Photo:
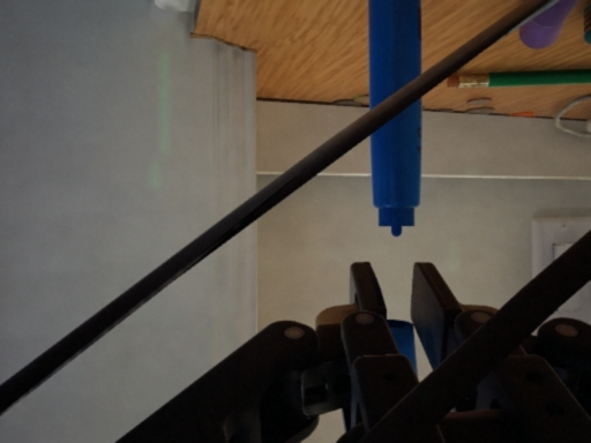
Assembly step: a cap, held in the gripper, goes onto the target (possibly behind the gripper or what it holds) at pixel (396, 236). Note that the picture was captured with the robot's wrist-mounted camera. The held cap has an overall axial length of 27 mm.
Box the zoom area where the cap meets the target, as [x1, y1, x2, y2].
[320, 190, 470, 340]
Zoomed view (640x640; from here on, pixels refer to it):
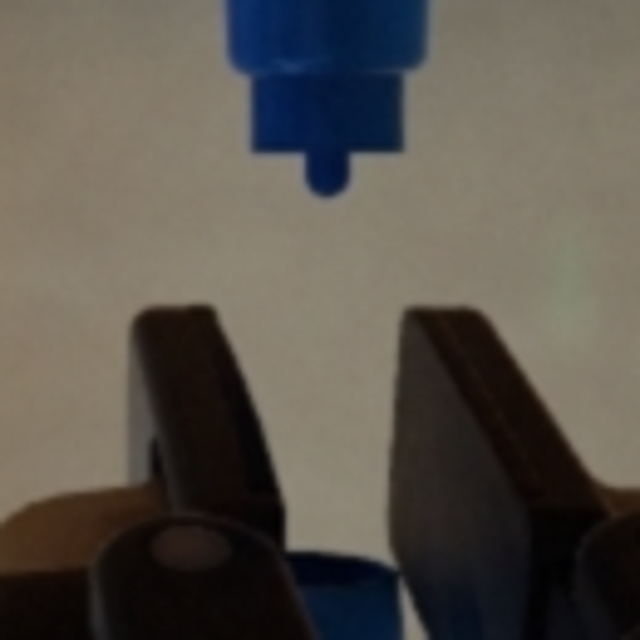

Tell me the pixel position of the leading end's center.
(306, 568)

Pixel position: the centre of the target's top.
(328, 195)

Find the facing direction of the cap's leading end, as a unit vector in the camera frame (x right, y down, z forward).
[-0.01, -1.00, 0.00]

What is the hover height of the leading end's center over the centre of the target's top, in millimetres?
29.6 mm

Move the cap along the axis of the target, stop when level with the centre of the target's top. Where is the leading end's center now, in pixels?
(303, 196)

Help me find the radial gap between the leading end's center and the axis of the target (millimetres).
4.2 mm
